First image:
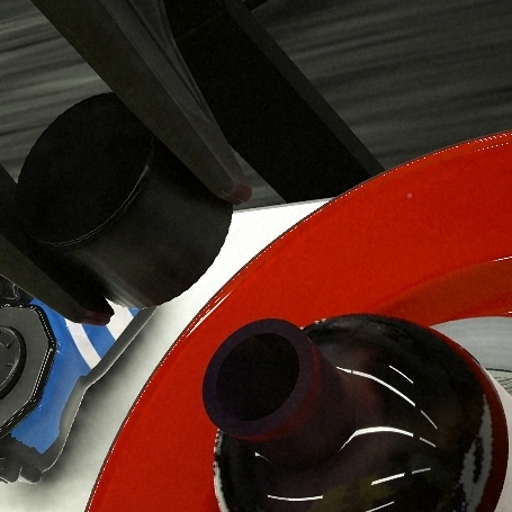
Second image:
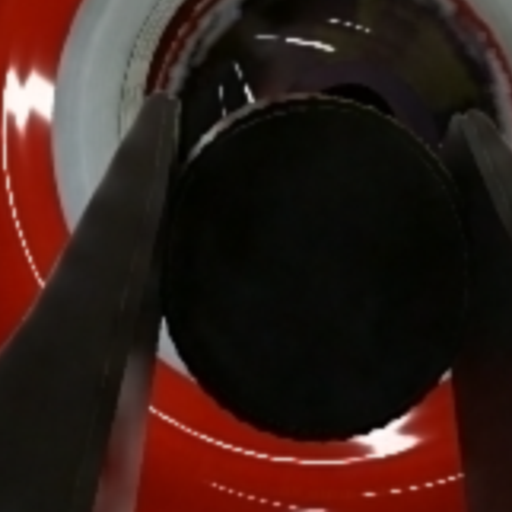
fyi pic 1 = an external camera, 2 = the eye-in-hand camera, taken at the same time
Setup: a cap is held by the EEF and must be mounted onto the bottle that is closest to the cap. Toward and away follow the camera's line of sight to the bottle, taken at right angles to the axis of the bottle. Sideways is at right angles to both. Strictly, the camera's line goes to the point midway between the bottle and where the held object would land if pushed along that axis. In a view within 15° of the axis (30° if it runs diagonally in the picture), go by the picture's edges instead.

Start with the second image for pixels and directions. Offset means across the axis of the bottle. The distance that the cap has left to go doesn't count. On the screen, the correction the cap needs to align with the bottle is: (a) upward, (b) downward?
(a) upward
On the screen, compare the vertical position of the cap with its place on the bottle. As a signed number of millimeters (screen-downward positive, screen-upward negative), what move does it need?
-5.4 mm
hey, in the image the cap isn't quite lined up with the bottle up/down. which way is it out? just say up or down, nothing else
down
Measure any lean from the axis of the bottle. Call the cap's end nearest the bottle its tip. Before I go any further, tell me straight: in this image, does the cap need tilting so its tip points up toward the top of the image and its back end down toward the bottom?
Yes
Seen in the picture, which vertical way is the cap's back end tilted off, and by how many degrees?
Up, 2°
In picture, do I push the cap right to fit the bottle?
Yes
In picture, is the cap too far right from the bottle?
No
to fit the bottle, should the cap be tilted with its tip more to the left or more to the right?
right
